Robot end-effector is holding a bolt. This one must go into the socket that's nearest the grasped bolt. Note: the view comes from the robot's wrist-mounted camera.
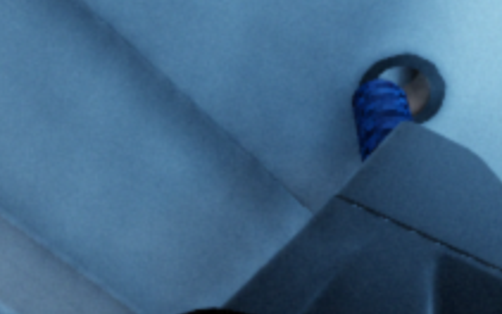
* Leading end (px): x=379, y=100
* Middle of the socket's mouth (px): x=400, y=93

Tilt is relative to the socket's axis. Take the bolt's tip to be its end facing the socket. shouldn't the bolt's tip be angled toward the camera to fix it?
no

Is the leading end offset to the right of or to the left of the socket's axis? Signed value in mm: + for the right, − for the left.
-3.3

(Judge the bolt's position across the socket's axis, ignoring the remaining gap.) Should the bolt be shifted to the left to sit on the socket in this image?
No
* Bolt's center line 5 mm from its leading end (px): x=383, y=122
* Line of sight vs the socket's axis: 29°
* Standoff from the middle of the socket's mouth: 0.8 mm
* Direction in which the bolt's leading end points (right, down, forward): [-0.07, -0.65, 0.75]
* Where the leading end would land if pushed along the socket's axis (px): x=378, y=98

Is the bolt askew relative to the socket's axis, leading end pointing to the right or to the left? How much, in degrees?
0°
